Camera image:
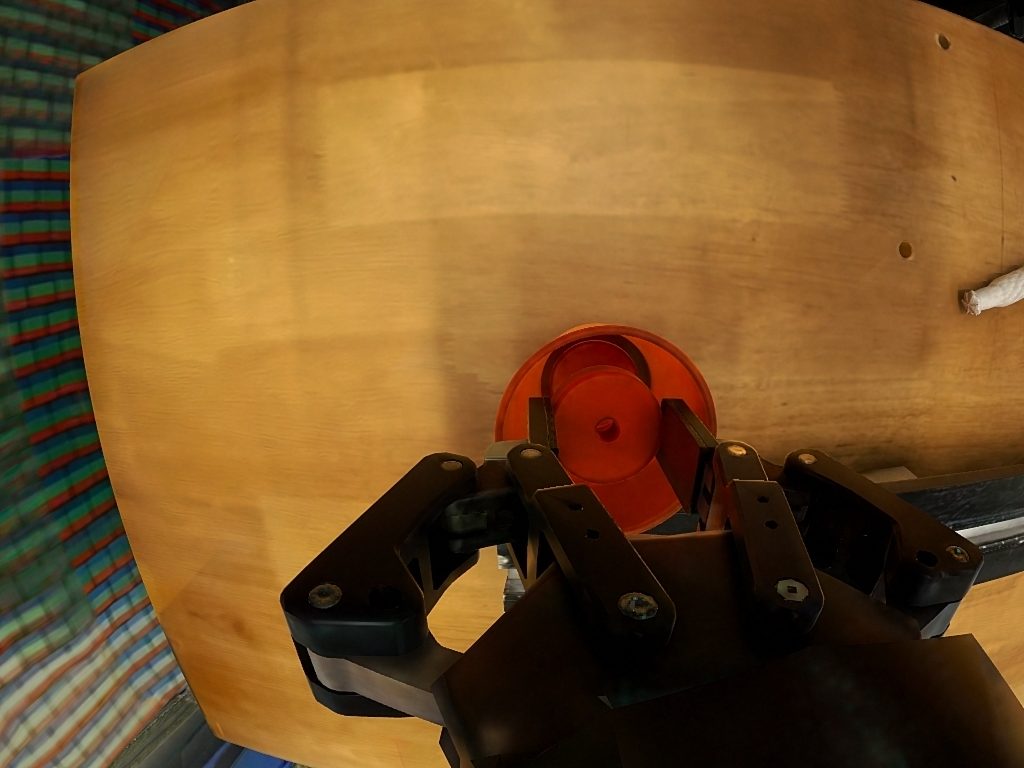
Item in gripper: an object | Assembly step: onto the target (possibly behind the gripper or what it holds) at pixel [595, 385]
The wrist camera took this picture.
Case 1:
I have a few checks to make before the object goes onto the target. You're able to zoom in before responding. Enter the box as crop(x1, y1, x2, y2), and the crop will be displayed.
crop(510, 300, 710, 500)
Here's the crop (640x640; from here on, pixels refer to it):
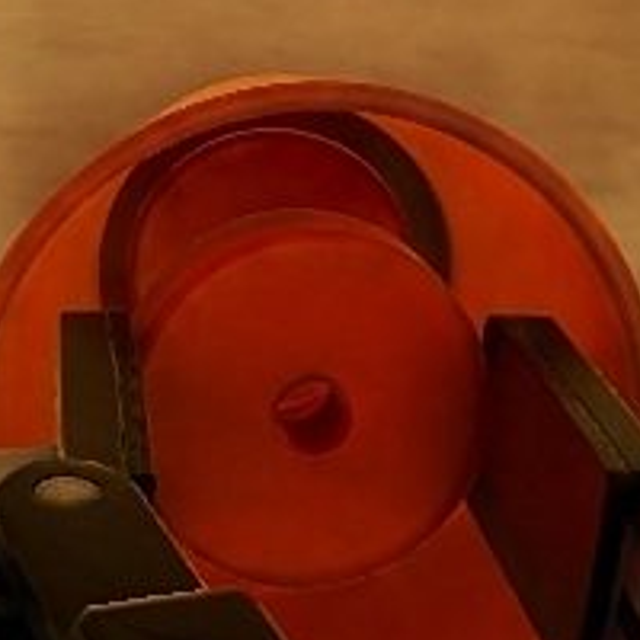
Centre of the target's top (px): (272, 272)
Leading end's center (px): (294, 386)
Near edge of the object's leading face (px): (266, 208)
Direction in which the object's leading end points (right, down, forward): [-0.01, -0.18, 0.98]
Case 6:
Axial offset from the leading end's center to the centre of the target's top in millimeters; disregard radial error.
Unclear when looking along the axis: roughly 28 to 51 mm. A side view would settle it.
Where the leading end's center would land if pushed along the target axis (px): (277, 276)
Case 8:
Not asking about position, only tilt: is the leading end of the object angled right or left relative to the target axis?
Left
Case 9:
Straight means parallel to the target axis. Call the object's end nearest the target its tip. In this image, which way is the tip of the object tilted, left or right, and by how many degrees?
Left, 8 degrees
